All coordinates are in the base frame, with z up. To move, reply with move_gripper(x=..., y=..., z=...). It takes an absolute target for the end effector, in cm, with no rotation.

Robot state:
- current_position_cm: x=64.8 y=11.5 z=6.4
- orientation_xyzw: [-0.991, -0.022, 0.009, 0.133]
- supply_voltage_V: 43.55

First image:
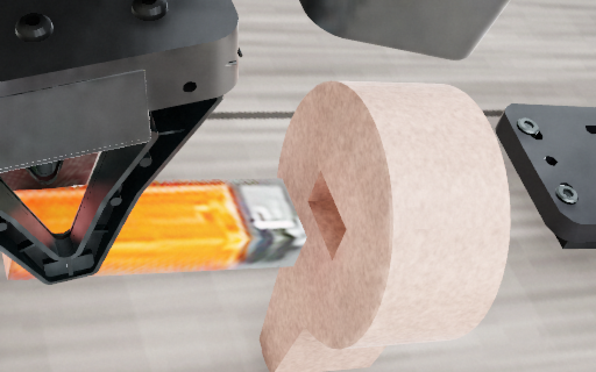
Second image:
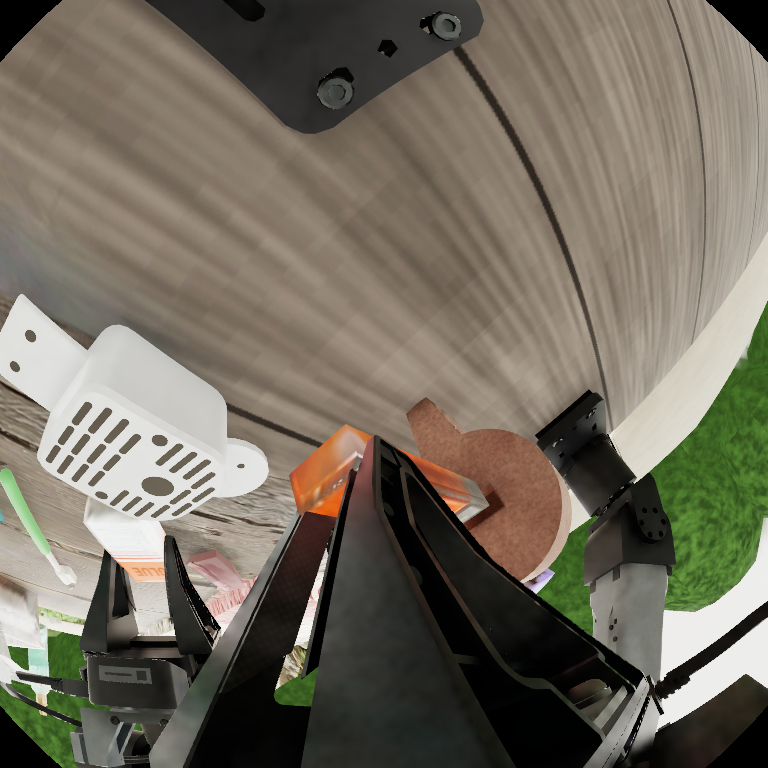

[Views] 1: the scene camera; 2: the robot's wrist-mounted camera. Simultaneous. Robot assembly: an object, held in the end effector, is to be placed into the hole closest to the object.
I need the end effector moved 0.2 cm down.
move_gripper(x=64.8, y=11.5, z=6.2)
